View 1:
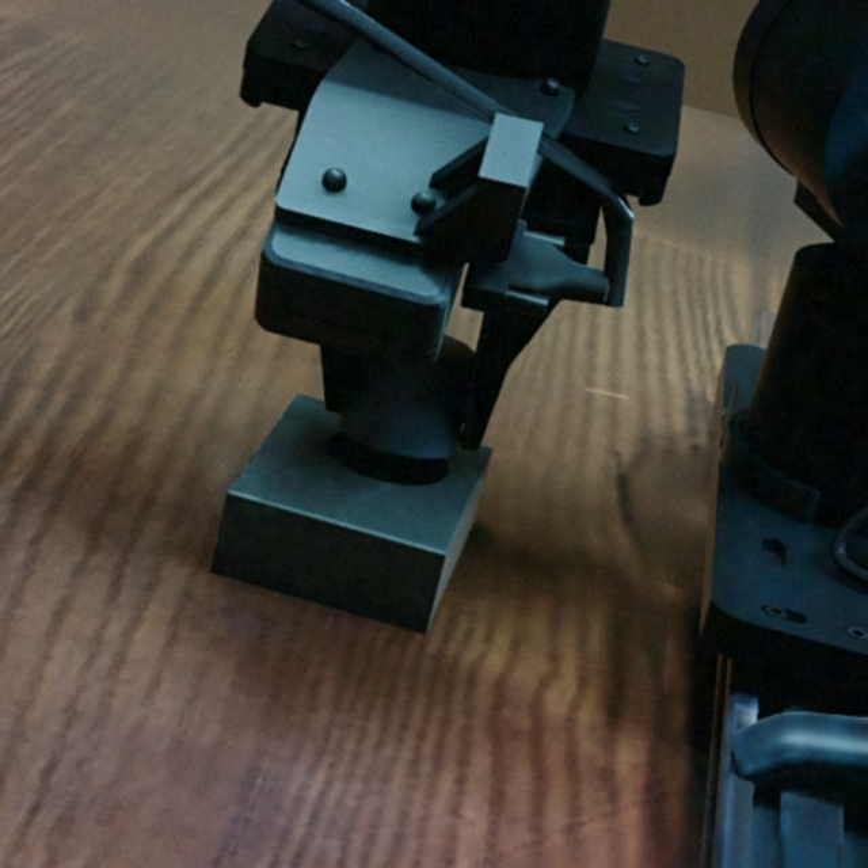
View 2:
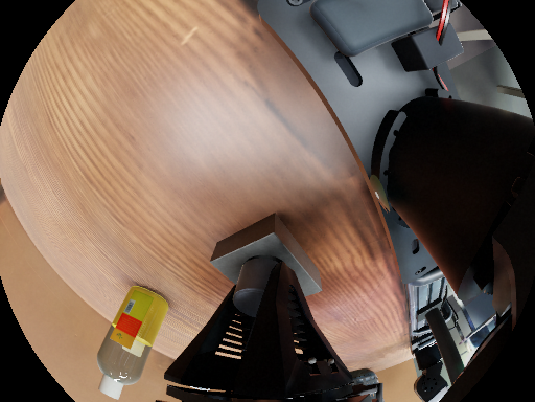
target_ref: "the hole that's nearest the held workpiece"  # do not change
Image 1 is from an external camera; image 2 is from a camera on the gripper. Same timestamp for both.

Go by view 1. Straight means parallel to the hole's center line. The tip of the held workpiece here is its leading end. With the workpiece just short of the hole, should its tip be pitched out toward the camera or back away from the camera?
Back away from the camera
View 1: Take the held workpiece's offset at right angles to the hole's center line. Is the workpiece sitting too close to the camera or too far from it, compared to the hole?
Too far
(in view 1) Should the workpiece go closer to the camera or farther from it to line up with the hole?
Closer
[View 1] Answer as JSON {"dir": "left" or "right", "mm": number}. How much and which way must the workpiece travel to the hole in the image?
{"dir": "left", "mm": 1.0}
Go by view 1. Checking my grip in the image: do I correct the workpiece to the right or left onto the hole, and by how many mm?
Left, 1.0 mm
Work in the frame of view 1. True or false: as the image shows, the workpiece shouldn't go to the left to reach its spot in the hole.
False
